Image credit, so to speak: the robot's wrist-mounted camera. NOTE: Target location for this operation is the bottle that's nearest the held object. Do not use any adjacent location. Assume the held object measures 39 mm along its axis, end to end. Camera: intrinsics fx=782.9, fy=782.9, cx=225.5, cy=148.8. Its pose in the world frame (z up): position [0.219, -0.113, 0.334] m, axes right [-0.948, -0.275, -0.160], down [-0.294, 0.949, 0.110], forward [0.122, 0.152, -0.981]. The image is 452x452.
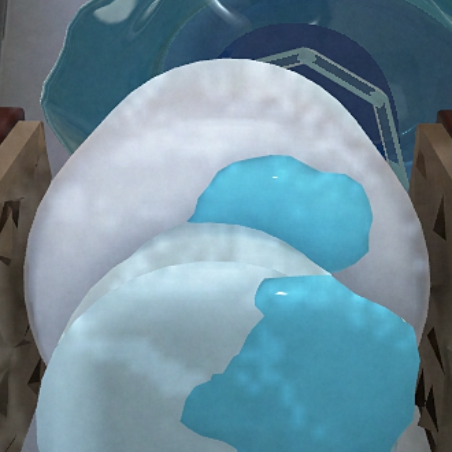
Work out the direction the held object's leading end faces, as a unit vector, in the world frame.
[0.16, -0.06, -0.99]
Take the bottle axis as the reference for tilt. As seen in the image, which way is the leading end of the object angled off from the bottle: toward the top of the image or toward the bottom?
top
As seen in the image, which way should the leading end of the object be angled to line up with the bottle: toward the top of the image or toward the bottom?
bottom
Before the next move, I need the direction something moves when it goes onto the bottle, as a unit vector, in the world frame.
[0.00, 0.00, -1.00]
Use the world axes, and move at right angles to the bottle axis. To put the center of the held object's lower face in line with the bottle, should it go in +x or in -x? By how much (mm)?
-x, 3.8 mm
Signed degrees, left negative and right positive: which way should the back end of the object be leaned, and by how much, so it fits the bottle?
-8.0°
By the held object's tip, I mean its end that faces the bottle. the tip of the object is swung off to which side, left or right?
left
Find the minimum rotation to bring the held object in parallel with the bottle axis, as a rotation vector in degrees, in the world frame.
[3, 9, 0]
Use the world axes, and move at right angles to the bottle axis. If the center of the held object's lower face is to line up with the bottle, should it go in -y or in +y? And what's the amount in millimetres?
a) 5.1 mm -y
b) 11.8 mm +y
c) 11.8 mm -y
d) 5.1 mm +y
a
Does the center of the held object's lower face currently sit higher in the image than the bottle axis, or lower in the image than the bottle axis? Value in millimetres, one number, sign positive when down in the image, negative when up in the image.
3.8
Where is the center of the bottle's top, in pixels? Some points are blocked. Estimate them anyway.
(284, 171)
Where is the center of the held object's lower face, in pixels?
(229, 213)
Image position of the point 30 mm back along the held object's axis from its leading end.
(222, 352)
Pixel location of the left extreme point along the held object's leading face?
(76, 214)
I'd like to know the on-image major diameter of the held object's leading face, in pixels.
309 px
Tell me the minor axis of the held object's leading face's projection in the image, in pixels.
295 px
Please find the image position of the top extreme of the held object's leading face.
(229, 58)
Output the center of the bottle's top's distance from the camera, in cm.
8.2 cm
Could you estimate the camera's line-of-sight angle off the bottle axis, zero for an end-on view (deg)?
9.4°
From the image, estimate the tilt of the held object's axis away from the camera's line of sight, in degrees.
16.9°
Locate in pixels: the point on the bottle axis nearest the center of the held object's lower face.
(281, 176)
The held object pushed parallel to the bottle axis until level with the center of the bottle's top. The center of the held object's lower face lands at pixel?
(236, 205)
